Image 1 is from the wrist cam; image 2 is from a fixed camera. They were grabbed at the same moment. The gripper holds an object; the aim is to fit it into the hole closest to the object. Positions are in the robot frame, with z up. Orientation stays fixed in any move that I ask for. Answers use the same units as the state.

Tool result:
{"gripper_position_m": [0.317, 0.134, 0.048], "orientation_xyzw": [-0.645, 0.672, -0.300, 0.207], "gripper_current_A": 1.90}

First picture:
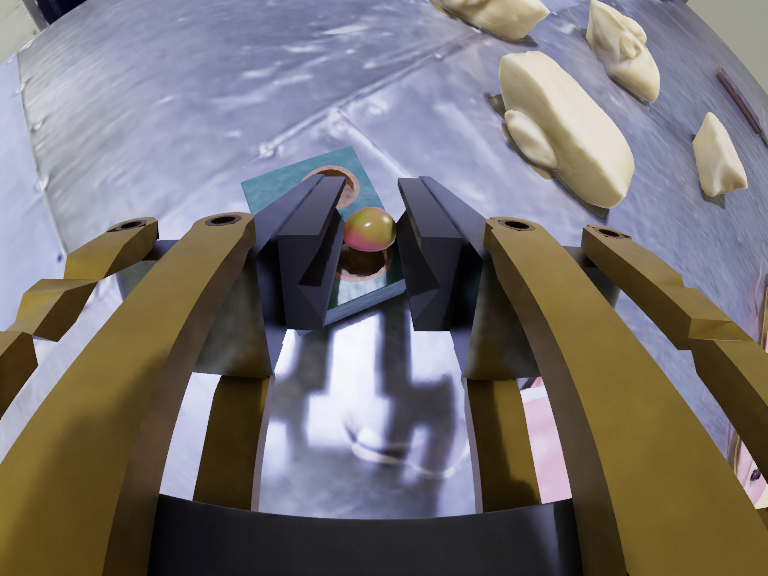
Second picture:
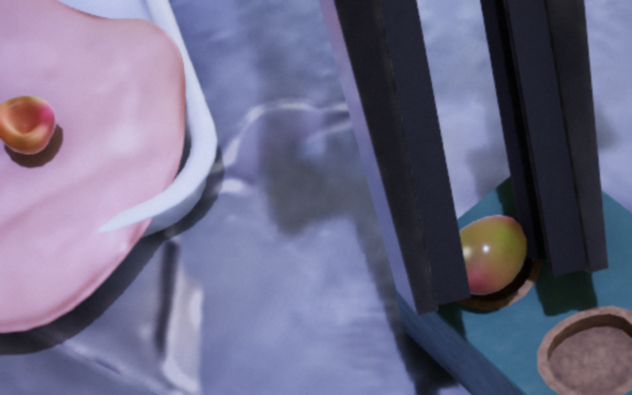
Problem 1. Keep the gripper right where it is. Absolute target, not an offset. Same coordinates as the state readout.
[0.317, 0.134, 0.048]
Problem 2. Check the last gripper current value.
1.90 A
